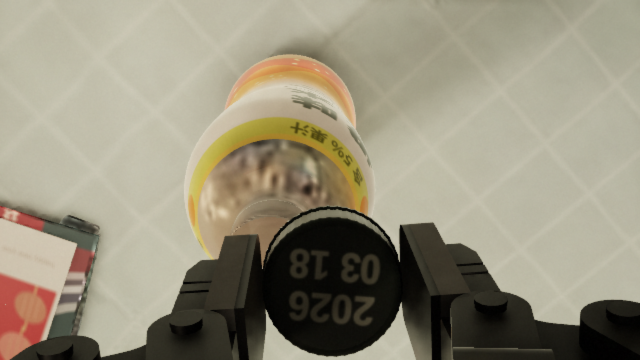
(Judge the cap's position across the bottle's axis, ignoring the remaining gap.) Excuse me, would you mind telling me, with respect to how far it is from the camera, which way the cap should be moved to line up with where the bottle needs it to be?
Farther from the camera
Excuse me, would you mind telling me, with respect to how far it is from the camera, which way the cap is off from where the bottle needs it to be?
Too near the camera
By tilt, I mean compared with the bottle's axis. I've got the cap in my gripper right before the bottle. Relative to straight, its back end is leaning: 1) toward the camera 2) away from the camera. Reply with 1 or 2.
1
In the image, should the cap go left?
Yes
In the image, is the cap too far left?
No
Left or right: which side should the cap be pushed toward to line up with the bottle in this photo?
left
